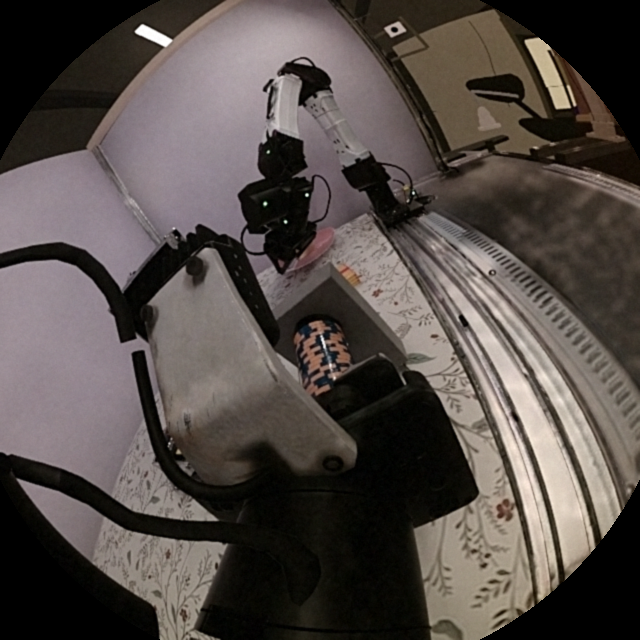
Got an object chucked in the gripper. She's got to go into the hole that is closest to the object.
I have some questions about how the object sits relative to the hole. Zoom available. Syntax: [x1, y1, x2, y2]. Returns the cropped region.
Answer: [270, 300, 380, 410]
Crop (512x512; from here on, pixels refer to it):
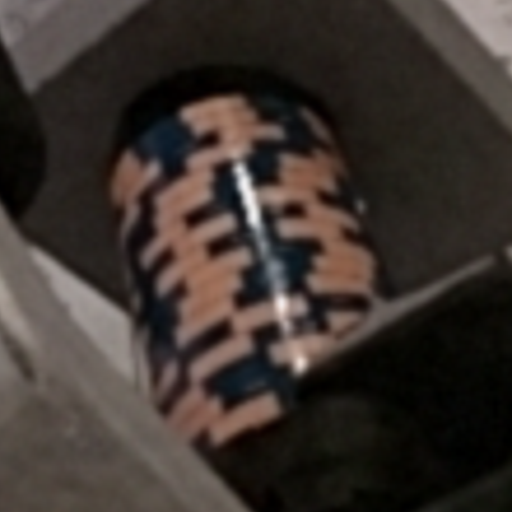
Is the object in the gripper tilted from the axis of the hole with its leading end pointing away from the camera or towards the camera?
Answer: Towards
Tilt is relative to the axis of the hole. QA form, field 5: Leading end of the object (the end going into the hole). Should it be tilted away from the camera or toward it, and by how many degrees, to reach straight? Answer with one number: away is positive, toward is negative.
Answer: 6°
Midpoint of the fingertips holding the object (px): (307, 407)
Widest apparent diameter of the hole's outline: 235 px
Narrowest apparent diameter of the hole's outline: 184 px
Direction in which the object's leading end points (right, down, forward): [-0.22, -0.64, 0.73]
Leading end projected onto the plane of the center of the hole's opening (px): (226, 161)
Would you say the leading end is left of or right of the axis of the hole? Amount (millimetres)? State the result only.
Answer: 0.1 mm left
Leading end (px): (225, 183)
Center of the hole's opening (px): (226, 162)
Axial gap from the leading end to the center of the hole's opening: 6.0 mm
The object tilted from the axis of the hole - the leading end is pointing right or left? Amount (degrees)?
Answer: 14 degrees left
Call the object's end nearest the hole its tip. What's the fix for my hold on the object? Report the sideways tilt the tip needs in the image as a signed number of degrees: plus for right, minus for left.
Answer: 14°
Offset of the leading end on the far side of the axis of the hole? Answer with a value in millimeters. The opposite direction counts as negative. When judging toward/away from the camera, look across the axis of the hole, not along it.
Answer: -0.2
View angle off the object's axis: 47 degrees
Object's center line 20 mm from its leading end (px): (253, 272)
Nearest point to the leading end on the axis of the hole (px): (226, 184)
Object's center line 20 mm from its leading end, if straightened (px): (223, 265)
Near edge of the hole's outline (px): (229, 64)
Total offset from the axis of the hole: 0.2 mm
